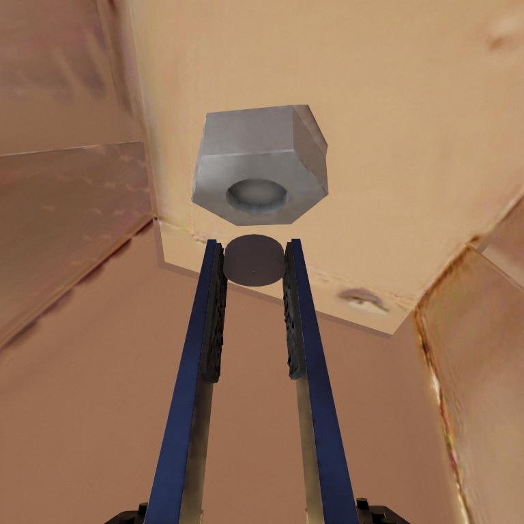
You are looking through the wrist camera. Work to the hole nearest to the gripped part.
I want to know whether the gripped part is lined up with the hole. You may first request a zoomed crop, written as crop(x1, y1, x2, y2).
crop(180, 130, 360, 310)
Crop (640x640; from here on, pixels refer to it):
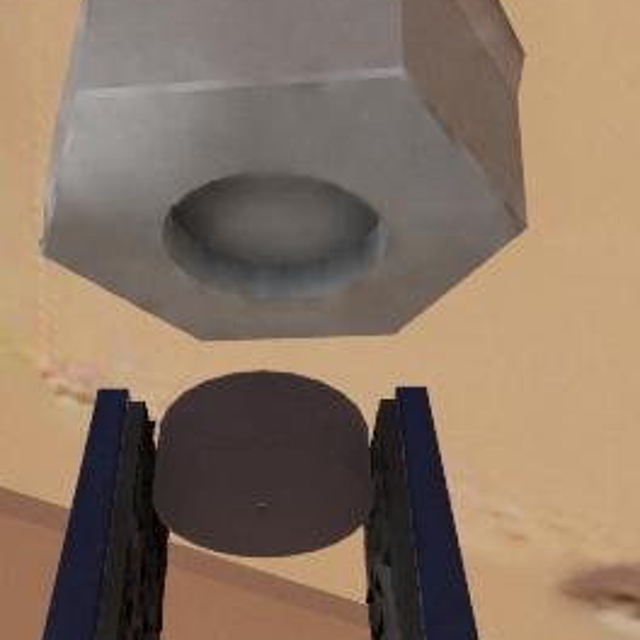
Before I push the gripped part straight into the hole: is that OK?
No. Swing the gripped part's rear end 17.1° further from the camera, pivoting on its leading end. Then slide it straight in.
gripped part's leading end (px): [264, 437]
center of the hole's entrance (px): [274, 244]
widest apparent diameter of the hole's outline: 225 px
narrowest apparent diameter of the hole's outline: 127 px
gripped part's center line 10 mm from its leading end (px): [263, 501]
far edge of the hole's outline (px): [272, 299]
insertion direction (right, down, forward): [0.02, -0.96, 0.29]
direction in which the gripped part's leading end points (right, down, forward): [-0.01, -0.83, 0.56]
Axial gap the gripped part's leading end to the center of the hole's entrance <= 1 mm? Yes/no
no
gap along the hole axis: 29.7 mm
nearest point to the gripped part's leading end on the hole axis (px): [269, 438]
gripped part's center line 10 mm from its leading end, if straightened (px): [262, 510]
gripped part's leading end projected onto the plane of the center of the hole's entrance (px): [270, 243]
